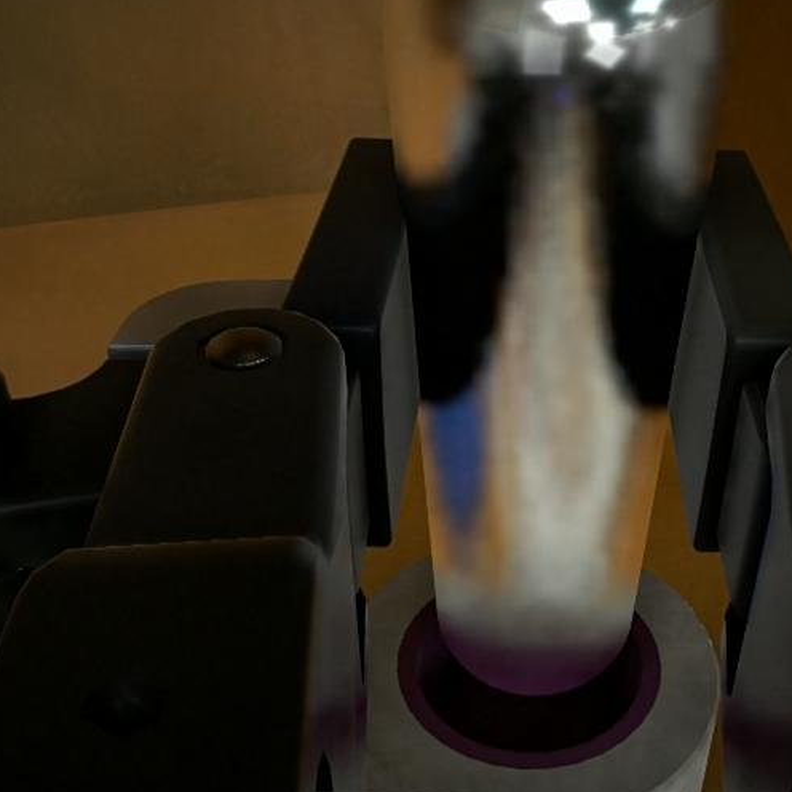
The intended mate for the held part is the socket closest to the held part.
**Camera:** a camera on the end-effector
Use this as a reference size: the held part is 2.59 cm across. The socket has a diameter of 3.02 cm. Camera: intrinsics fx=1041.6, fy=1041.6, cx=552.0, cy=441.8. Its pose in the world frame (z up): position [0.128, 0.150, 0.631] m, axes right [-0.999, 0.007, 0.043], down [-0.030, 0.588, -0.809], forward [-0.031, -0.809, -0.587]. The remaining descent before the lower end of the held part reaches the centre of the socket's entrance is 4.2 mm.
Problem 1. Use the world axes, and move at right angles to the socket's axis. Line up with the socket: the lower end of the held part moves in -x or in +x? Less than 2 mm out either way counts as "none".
none
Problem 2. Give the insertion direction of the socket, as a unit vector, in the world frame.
[0.00, 0.00, -1.00]
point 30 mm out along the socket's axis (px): [537, 482]
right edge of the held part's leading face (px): [630, 616]
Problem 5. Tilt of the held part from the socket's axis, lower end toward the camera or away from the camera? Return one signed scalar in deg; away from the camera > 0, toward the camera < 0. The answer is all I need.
14
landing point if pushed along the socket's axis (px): [533, 633]
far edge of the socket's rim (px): [533, 580]
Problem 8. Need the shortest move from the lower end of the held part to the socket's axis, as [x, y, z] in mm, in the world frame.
[0.5, 4.6, 0.0]
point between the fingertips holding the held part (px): [547, 240]
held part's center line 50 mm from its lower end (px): [545, 347]
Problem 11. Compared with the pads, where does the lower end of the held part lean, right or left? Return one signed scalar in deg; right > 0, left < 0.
1
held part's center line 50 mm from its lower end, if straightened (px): [550, 278]
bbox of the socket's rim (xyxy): [416, 580, 642, 752]
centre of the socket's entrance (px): [529, 658]
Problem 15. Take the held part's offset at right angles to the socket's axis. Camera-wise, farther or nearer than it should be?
Farther
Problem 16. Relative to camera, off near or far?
Far
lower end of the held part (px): [534, 612]
